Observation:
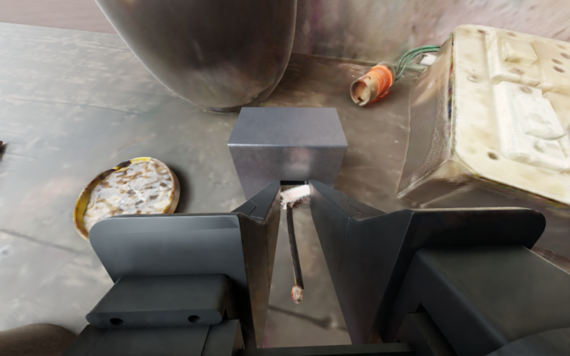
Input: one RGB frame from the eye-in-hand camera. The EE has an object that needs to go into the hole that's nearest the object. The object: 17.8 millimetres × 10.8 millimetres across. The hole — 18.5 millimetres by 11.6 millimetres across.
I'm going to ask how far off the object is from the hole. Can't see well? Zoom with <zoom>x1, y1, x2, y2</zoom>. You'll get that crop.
<zoom>210, 120, 390, 300</zoom>
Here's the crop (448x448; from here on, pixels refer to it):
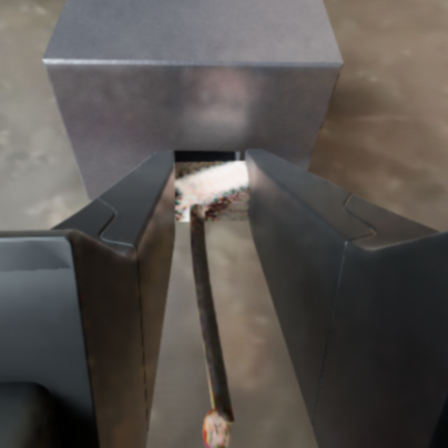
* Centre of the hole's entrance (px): [205, 164]
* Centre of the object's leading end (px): [210, 175]
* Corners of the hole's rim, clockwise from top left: [170, 150], [240, 151], [236, 177], [172, 176]
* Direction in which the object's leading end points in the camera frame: [0.02, -0.70, 0.72]
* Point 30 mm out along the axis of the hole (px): [204, 266]
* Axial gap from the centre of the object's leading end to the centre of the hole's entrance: 8.7 mm
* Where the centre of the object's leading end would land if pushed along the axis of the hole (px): [210, 149]

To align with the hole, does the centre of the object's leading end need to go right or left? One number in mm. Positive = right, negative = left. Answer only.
-1.5

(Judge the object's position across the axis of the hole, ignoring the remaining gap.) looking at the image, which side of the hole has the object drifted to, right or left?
right

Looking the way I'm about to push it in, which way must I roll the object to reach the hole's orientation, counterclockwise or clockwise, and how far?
Clockwise, 3°.

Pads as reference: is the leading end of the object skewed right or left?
Right

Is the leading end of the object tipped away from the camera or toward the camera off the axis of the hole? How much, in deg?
Away, 4°

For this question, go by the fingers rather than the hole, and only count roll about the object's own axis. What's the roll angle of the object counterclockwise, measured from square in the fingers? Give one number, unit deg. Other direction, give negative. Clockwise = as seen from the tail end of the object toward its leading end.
3

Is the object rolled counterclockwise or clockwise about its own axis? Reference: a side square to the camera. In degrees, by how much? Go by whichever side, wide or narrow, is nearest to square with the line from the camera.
0°

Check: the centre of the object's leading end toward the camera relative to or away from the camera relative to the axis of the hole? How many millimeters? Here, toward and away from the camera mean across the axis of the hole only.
Toward, 6.4 mm

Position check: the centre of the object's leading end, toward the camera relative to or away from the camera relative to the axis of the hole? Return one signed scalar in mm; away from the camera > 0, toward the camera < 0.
-6.4
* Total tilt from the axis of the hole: 5°
